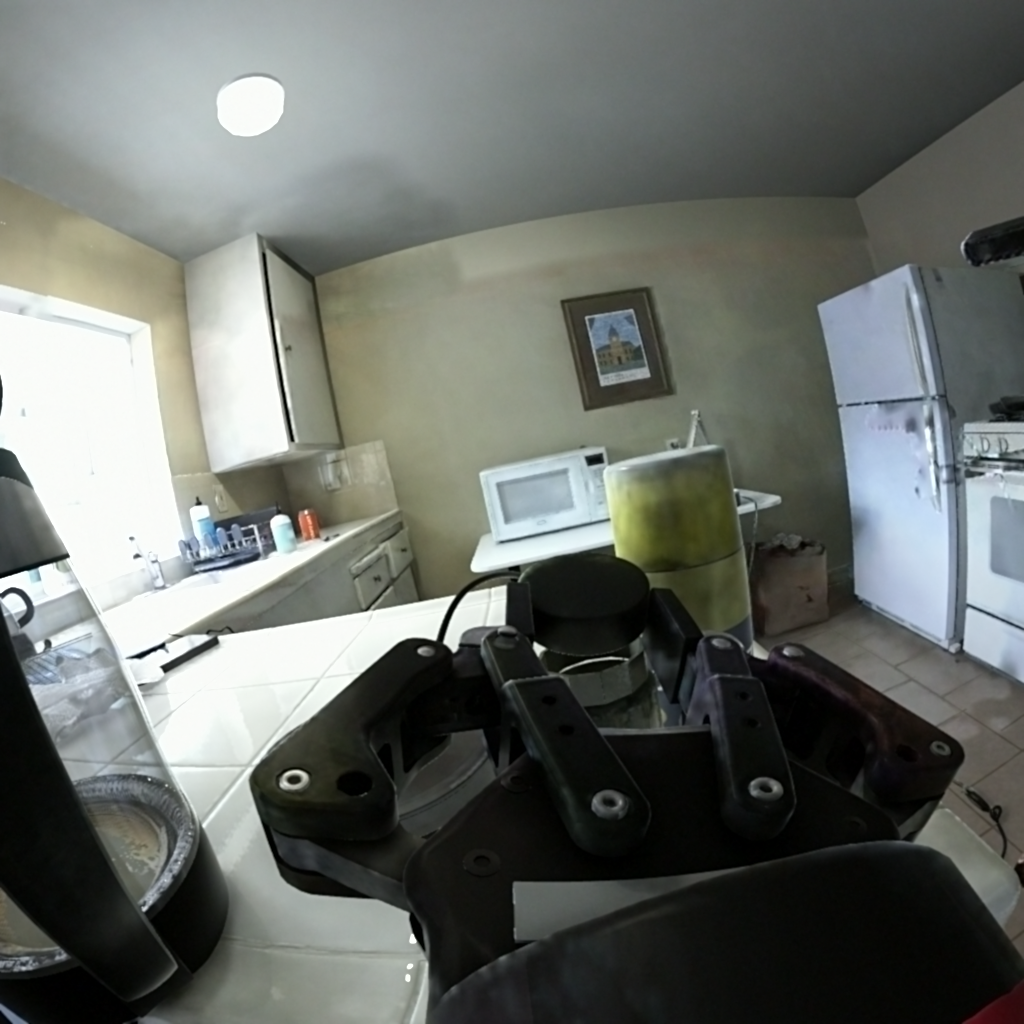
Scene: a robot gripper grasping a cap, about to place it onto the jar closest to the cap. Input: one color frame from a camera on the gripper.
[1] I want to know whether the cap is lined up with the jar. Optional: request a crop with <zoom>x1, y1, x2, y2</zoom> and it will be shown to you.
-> <zoom>470, 530, 680, 740</zoom>
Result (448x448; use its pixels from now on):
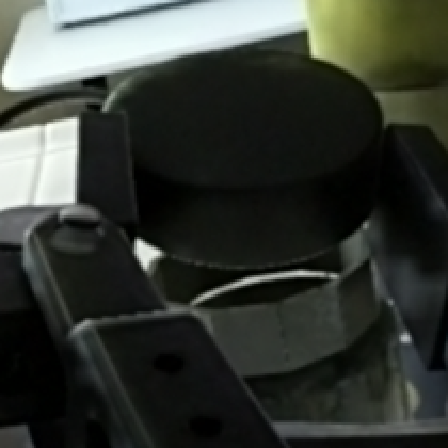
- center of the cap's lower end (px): [242, 186]
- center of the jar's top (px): [256, 258]
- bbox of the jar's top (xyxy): [141, 212, 370, 313]
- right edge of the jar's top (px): [372, 234]
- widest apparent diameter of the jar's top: 232 px
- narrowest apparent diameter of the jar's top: 92 px
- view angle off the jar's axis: 66.8°
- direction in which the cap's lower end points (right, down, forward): [0.08, 0.92, 0.39]
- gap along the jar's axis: 12 mm
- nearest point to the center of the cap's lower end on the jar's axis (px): [244, 190]
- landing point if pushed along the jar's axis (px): [255, 253]
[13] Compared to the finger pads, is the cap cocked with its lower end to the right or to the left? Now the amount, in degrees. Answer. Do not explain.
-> 8.1° right
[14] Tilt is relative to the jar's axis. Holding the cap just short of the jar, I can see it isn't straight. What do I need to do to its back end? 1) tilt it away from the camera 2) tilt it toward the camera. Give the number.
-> 1
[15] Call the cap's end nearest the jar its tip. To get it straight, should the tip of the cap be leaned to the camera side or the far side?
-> Lean it 15.9° to the camera side.
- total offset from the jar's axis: 2 mm
